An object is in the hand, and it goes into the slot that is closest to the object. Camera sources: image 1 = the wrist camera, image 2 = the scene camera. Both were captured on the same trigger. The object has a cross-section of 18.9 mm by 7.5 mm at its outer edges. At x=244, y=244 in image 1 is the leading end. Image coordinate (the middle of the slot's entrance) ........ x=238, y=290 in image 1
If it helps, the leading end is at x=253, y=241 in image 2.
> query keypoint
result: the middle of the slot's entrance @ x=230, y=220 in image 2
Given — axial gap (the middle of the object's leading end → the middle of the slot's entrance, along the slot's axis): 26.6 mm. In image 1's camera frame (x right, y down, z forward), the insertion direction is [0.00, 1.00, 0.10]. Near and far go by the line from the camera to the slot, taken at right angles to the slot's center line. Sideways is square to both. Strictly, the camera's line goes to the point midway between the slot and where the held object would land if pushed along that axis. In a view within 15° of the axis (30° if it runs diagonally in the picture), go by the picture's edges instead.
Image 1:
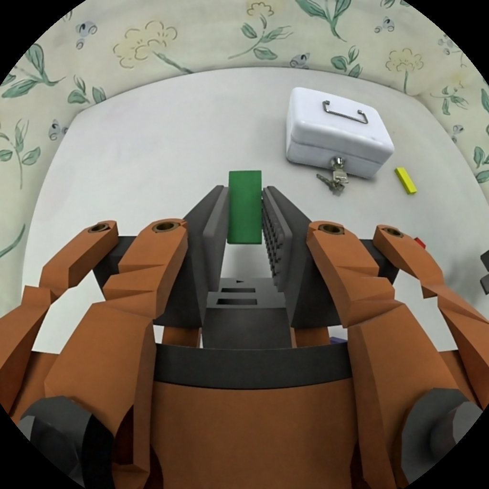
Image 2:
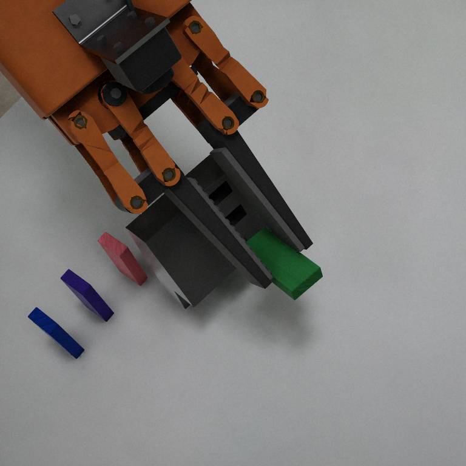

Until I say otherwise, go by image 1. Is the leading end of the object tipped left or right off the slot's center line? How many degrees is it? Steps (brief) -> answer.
Leading end at x=244, y=244
30 mm back along its center line: x=245, y=192
If it were straight, that would be at x=244, y=189
The difference has a component of 1.0 px right
At about 1.78 px/mm, that's 1.0 / 1.78 = 0.6 mm
Its back end leans asin(0.6 / 30) = 1° that way, so its leading end points left
Final answer: left, 1°

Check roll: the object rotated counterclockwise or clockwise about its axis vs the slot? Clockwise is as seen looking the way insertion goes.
clockwise

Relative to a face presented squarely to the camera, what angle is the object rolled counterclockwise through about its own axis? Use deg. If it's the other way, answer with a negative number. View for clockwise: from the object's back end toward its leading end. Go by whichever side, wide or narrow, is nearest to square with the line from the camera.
-5

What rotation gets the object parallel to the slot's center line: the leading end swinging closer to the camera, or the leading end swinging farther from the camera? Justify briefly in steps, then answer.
If it were straight, the object would be seen about 84° from end-on
It's seen about 96° from end-on
Its back end leans 96 - 84 = 12° farther from the camera, so its leading end points closer to the camera
Final answer: farther

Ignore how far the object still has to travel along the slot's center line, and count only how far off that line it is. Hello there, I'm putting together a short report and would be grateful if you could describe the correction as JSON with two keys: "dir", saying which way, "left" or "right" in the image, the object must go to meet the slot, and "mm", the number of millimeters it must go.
{"dir": "left", "mm": 3.8}

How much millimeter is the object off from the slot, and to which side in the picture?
3.8 mm to the right
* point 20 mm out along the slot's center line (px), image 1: x=237, y=255
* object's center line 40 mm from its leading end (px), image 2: x=304, y=281
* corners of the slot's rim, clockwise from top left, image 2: x=214, y=227, x=240, y=203, x=247, y=214, x=221, y=237
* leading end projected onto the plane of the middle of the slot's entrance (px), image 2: x=225, y=225
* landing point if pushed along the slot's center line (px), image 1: x=244, y=290

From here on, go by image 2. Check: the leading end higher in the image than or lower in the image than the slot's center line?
lower

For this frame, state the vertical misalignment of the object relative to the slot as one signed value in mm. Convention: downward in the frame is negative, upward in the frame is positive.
-3.5 mm
